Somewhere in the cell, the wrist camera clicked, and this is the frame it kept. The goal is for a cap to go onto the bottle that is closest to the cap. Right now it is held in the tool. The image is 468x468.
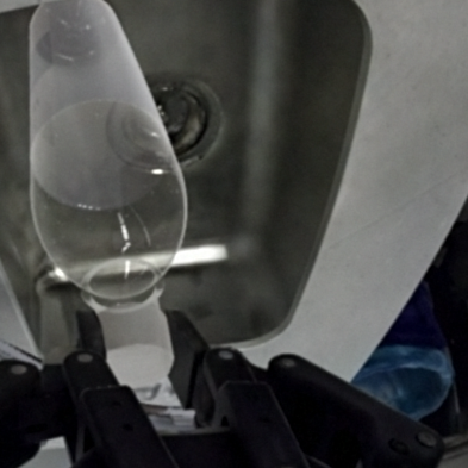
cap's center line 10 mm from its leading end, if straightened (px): (131, 351)
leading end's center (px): (127, 328)
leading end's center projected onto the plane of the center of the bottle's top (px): (122, 289)
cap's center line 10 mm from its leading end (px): (130, 350)

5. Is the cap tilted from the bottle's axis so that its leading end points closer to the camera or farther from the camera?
farther
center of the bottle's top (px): (123, 289)
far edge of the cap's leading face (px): (130, 349)
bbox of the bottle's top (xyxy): [80, 262, 164, 313]
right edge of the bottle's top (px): (164, 283)
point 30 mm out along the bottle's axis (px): (132, 357)
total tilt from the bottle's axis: 4 degrees
